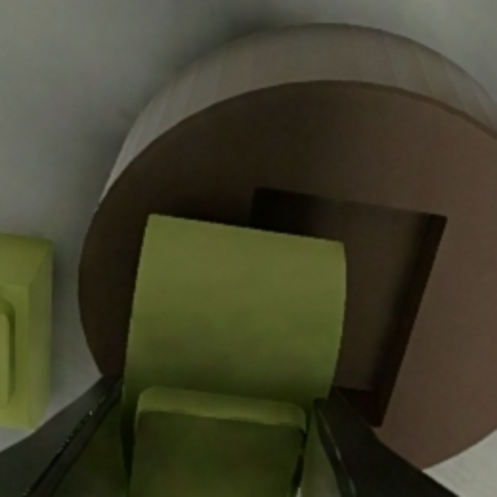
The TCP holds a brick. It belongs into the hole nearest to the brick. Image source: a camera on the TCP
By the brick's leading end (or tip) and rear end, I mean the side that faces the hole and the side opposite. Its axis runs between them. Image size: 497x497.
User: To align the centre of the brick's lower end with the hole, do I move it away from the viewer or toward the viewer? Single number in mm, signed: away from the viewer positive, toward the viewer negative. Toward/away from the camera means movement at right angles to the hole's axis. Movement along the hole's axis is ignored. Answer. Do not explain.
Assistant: -1.9
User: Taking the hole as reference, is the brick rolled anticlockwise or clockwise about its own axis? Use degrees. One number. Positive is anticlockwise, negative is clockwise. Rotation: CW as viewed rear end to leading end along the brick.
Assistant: -1
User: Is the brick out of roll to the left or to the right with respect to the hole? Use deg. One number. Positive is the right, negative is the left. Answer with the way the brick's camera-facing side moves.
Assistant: 1
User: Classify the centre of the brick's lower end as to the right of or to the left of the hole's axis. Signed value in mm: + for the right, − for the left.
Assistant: -17.4
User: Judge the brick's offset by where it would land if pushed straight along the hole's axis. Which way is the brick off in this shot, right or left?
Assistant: It's off to the left.
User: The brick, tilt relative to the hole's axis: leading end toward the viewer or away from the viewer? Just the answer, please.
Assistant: toward
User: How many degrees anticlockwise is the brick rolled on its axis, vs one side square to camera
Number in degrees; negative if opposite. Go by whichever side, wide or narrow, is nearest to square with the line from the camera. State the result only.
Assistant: -5
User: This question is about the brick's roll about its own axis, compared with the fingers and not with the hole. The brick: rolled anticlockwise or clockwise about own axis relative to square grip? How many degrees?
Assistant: clockwise, 9°
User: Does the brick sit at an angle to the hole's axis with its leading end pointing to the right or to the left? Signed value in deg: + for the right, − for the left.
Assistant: -1
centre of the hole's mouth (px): (324, 318)
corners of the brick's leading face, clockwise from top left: (149, 212), (344, 241), (288, 436), (127, 417)
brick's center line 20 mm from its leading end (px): (220, 420)
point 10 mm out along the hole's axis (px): (325, 353)
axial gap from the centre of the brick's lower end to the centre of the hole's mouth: 3.7 mm
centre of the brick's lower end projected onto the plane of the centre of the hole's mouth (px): (228, 324)
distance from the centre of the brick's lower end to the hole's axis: 17.5 mm
